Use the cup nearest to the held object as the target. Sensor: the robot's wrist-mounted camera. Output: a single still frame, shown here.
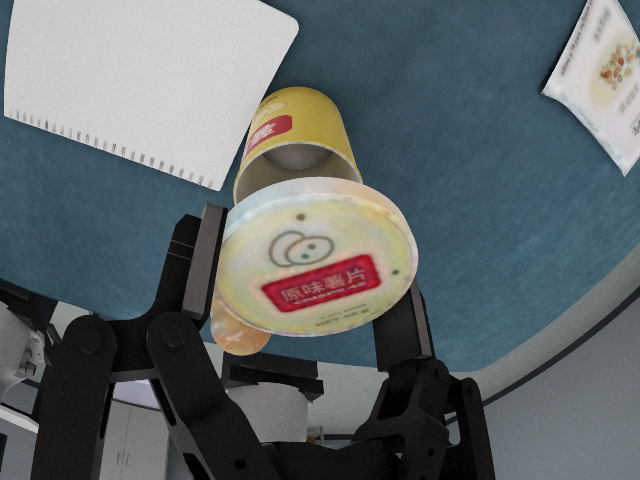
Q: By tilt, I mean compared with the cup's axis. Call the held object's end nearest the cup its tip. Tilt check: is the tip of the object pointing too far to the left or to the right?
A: left
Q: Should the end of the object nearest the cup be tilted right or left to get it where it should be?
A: right
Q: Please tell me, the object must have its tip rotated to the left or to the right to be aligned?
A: To the right.
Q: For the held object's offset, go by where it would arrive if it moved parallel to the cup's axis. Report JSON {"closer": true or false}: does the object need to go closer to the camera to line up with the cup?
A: {"closer": false}
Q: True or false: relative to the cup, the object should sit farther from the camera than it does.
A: True
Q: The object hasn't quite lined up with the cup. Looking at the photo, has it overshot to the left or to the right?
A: It has overshot to the right.
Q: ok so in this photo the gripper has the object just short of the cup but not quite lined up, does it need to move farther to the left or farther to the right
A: farther to the left
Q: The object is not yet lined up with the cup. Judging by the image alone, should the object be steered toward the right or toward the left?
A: Toward the left
